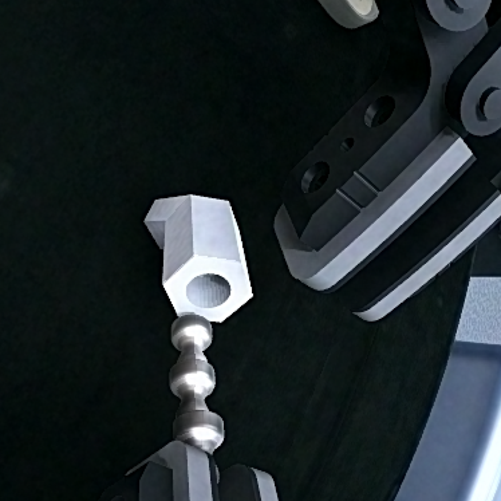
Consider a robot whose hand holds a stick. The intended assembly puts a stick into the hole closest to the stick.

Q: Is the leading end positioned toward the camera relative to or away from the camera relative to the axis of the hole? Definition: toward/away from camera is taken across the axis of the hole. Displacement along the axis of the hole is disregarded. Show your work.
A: Leading end at [191, 328], hole at [208, 291]
Gap along the axis ≈ 2.2 mm
Pushed straight in, it lands at [191, 322]
Its miss has a component of 30.1 px away from the camera
Scale that way ≈ 2.78 px/mm
Offset = 30.1 / 2.78 = 10.8 mm
Answer: Away

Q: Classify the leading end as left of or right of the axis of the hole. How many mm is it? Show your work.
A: Leading end at [191, 328], hole at [208, 291]
Gap along the axis ≈ 2.2 mm
Pushed straight in, it lands at [191, 322]
Its miss has a component of 18.7 px left
Scale that way ≈ 3.76 px/mm
Offset = 18.7 / 3.76 = 5.0 mm
Answer: Left, 5.0 mm
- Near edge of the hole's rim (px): [207, 273]
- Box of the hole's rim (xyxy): [185, 273, 230, 308]
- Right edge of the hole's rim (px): [231, 289]
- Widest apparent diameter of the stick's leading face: 41 px
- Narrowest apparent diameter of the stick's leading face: 28 px
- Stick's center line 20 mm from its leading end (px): [192, 385]
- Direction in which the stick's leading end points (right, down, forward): [0.01, -0.42, 0.91]
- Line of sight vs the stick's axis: 44°
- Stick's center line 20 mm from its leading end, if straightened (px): [192, 384]
